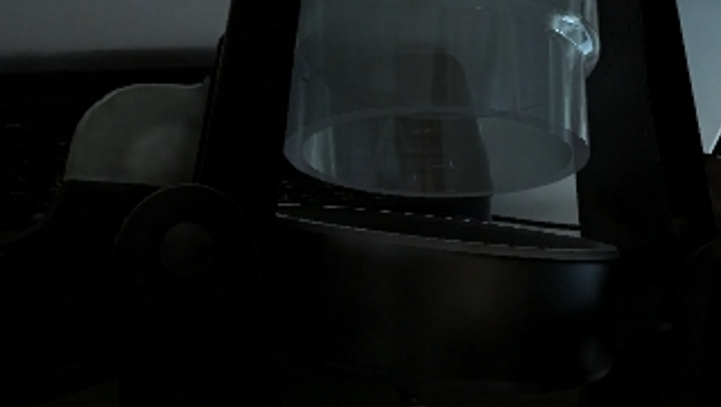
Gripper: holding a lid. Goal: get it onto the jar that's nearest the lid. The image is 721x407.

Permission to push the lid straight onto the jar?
No. Tilt the lid's rear end 6 degrees right and 16 degrees towards the camera, pivoting on its leading end. Then push it straight on.
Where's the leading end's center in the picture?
(435, 225)
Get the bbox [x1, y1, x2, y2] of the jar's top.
[285, 105, 590, 198]
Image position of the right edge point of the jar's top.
(588, 161)
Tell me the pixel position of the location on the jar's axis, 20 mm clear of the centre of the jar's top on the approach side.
(433, 327)
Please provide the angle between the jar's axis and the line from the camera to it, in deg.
73 degrees
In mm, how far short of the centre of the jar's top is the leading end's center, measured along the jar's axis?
8.4 mm
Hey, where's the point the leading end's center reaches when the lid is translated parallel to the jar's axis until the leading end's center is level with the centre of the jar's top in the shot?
(437, 158)
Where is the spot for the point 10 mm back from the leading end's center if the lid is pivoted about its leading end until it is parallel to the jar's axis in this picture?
(433, 312)
